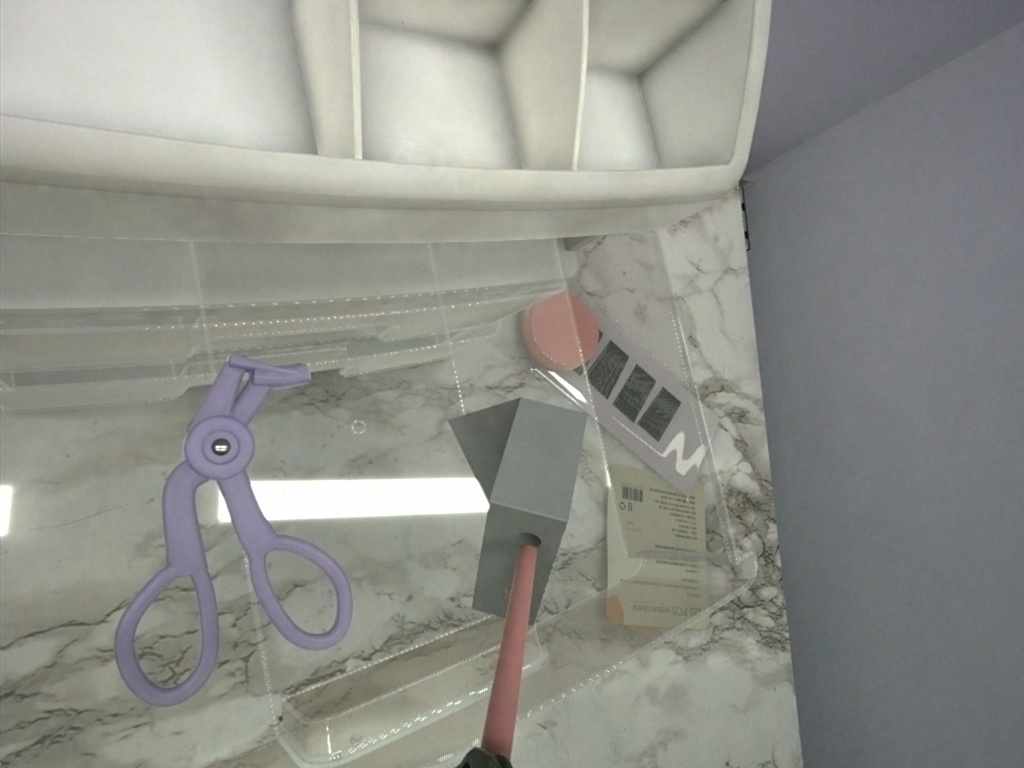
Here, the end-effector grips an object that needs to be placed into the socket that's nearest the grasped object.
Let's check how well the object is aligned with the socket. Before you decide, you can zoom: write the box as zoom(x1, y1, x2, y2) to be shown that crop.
zoom(430, 510, 580, 660)
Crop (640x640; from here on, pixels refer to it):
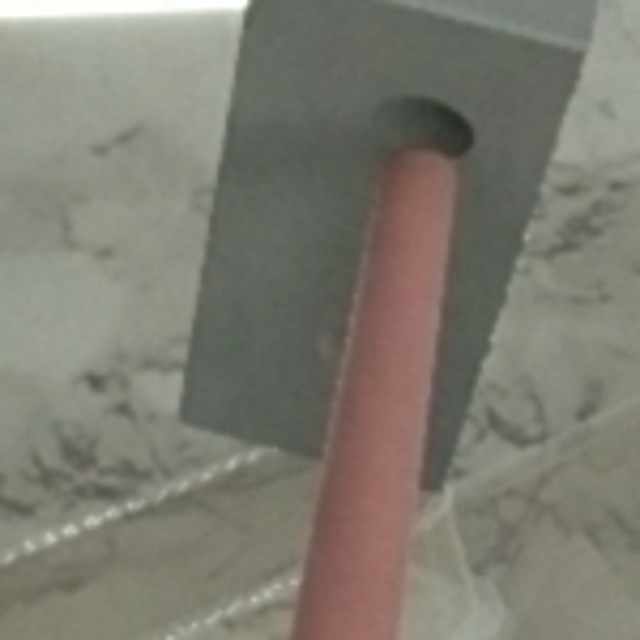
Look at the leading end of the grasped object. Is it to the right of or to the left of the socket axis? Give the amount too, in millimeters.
Right, 0.3 mm
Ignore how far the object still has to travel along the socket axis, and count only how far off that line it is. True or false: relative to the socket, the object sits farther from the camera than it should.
True
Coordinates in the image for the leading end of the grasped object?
[420, 160]
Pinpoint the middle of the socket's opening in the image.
[423, 128]
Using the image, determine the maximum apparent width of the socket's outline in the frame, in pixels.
107 px
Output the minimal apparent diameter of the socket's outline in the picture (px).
60 px
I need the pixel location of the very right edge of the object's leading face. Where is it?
[457, 168]
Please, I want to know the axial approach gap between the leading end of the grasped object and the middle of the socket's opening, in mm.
1.3 mm
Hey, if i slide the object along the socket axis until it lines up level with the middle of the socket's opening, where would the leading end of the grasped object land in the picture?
[425, 143]
